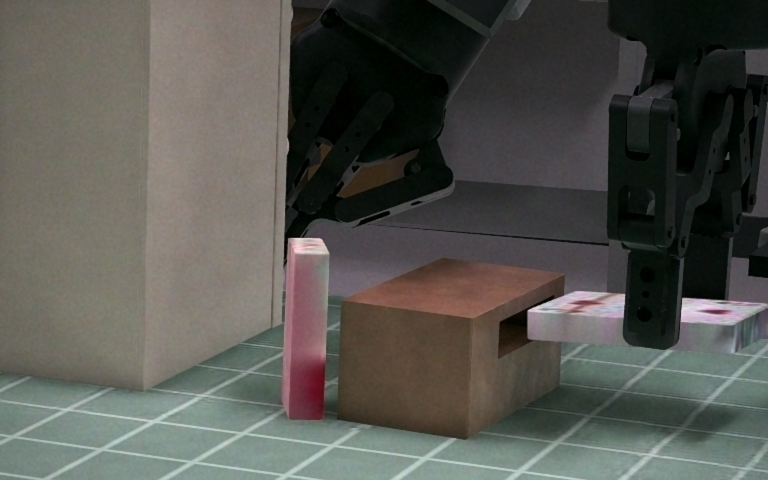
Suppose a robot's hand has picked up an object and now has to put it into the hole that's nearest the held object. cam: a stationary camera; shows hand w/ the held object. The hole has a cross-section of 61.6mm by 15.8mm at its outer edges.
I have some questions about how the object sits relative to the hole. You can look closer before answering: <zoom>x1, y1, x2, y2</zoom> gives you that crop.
<zoom>388, 100, 768, 480</zoom>
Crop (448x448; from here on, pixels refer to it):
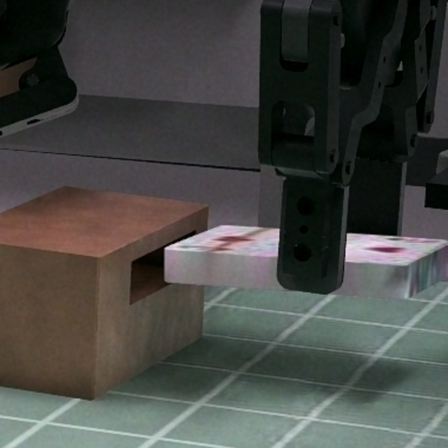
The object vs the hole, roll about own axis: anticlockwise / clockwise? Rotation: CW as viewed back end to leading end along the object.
clockwise
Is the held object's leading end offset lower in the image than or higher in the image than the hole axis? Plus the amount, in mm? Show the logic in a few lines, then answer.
Leading end at (191, 252), hole at (163, 266)
Gap along the axis ≈ 5.6 mm
Pushed straight in, it lands at (176, 250)
Its miss has a component of 17.6 px toward the top of the picture
Scale that way ≈ 2.79 px/mm
Offset = 17.6 / 2.79 = 6.3 mm
=> 6.3 mm higher
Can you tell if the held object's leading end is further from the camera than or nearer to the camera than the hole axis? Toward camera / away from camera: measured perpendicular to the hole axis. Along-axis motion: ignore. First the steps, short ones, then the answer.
Leading end at (191, 252), hole at (163, 266)
Gap along the axis ≈ 5.6 mm
Pushed straight in, it lands at (176, 250)
Its miss has a component of 11.1 px further from the camera
Scale that way ≈ 0.99 px/mm
Offset = 11.1 / 0.99 = 11.2 mm
=> further
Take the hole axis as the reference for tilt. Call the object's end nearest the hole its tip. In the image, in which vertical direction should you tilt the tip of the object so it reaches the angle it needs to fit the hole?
Up
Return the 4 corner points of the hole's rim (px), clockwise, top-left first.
(131, 261), (196, 229), (194, 271), (129, 305)
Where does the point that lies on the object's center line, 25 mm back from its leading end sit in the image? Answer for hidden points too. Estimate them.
(257, 257)
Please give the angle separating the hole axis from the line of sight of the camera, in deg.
69
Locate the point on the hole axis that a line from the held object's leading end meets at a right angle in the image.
(178, 268)
